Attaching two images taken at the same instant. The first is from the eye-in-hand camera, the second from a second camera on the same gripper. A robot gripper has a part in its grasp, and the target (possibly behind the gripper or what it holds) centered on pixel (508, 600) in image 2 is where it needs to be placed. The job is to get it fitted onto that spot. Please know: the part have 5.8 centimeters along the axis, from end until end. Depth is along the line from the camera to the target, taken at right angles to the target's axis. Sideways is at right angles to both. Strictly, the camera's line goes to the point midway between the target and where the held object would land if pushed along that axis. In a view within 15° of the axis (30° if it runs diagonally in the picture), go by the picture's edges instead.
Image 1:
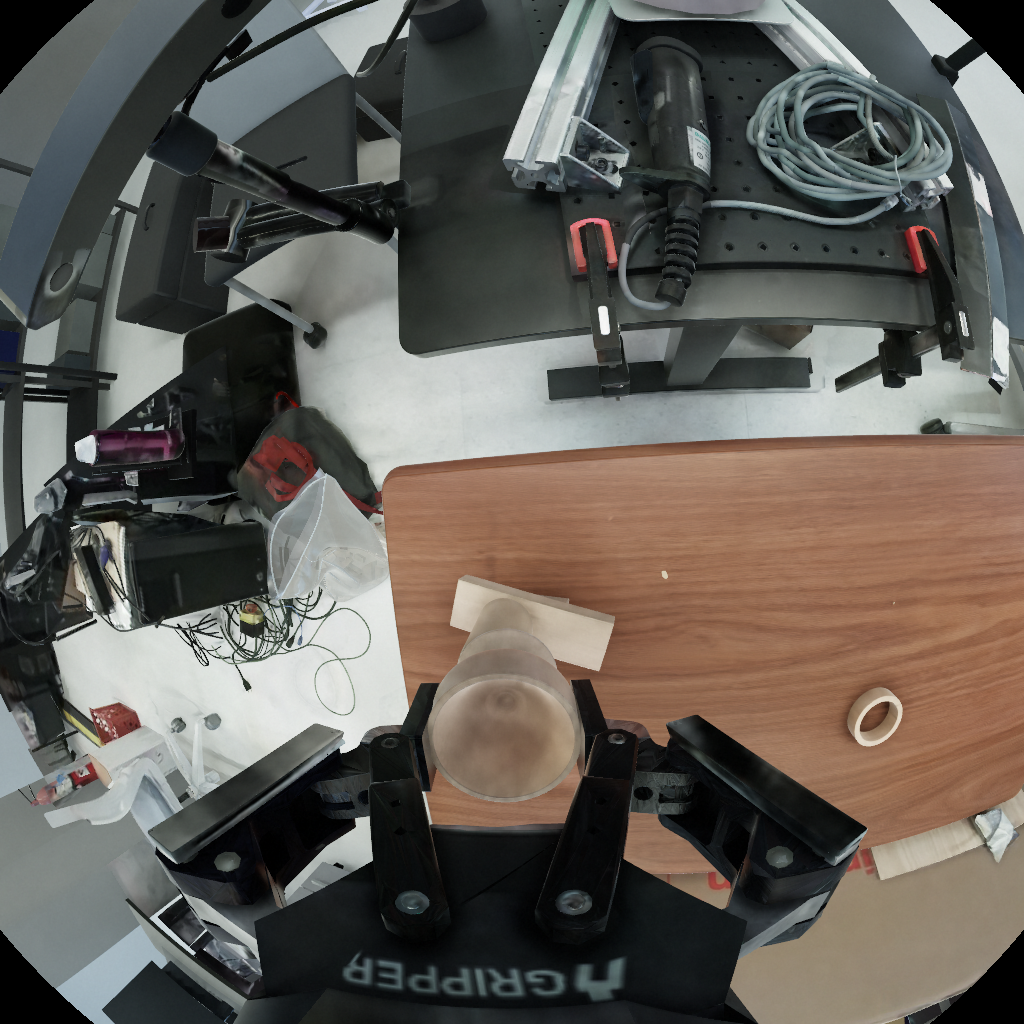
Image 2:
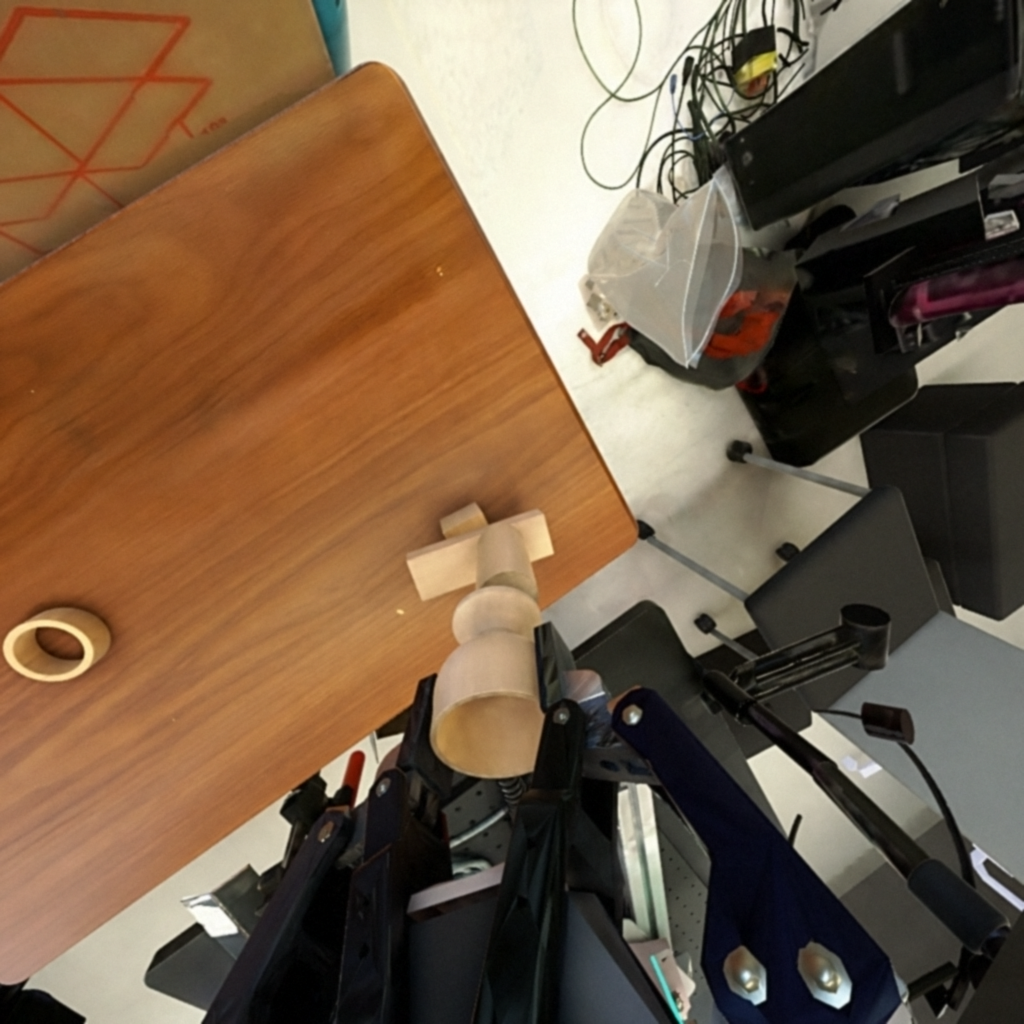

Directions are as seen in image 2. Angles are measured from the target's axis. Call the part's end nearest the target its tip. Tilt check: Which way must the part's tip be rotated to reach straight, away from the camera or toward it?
The tip must be rotated 6° away from the camera.
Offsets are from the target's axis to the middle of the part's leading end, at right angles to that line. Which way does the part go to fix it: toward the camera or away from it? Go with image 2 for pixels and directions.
Toward the camera, 4 mm.
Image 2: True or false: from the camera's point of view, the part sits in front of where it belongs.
False
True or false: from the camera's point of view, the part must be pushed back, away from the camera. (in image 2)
False
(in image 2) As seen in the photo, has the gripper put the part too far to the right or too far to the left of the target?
It has put it too far to the left.
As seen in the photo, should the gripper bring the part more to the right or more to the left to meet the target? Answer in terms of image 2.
It should bring it more to the right.
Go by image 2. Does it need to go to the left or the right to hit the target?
right
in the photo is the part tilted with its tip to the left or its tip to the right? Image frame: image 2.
right
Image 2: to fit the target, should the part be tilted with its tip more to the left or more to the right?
left
